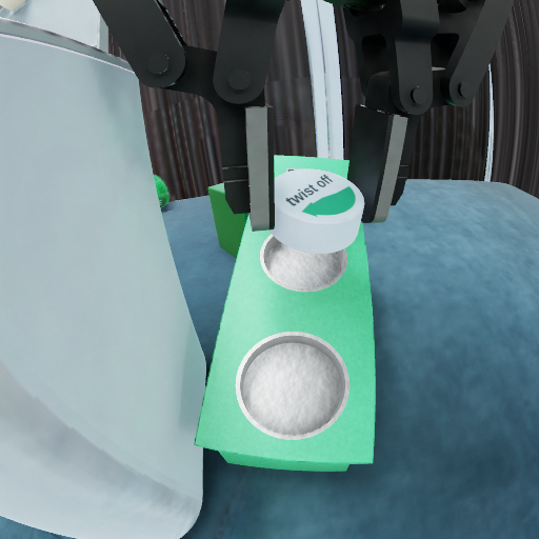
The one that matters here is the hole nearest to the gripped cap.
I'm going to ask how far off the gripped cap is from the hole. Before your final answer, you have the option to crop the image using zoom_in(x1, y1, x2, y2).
zoom_in(200, 160, 390, 350)
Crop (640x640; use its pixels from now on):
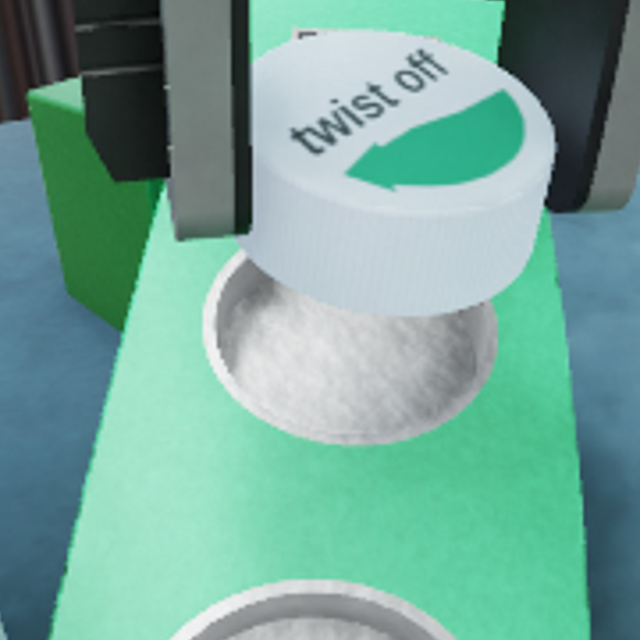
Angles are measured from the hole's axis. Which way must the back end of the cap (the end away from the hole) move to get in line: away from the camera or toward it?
Toward it
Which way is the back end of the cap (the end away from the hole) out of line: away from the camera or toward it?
Away from the camera
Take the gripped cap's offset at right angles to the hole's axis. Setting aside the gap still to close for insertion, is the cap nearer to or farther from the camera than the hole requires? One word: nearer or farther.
nearer
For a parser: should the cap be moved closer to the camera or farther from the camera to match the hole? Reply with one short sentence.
It should be moved farther from the camera.
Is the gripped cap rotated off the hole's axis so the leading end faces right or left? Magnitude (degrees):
left, 3°
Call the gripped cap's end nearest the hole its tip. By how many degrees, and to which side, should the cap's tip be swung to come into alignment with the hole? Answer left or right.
3 degrees, right
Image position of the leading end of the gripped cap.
[380, 204]
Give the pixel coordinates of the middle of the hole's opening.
[351, 318]
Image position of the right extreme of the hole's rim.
[487, 333]
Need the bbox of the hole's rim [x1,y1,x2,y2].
[215, 223, 486, 434]
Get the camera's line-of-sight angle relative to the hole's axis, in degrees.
40°
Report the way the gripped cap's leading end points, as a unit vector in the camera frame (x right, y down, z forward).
[-0.02, 0.65, 0.76]
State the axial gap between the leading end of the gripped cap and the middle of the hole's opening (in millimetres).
23 mm
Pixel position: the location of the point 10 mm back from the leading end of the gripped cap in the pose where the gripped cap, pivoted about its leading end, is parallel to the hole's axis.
[387, 129]
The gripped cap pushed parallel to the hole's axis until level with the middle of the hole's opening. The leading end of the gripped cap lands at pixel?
[366, 339]
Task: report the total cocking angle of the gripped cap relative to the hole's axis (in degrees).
5°
